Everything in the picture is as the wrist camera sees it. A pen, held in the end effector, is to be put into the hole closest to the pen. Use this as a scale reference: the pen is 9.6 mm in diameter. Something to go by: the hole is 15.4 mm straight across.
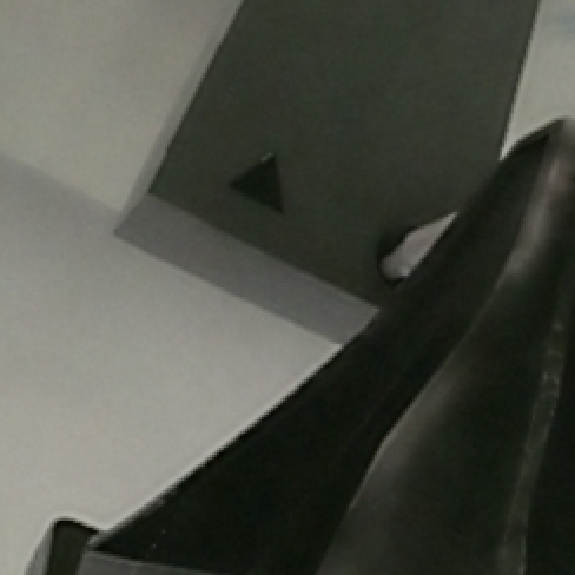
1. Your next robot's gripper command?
Tilt the pen's tail end 3 degrees toward the camera, pivoting on its leading end. Shift the pen 0.0059 m away from the camera. Then slide it straight in.
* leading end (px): (388, 268)
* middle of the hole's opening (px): (407, 259)
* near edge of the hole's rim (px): (377, 270)
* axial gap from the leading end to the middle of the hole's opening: 0.0010 m
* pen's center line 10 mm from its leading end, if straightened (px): (413, 259)
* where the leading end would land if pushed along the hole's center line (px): (385, 269)
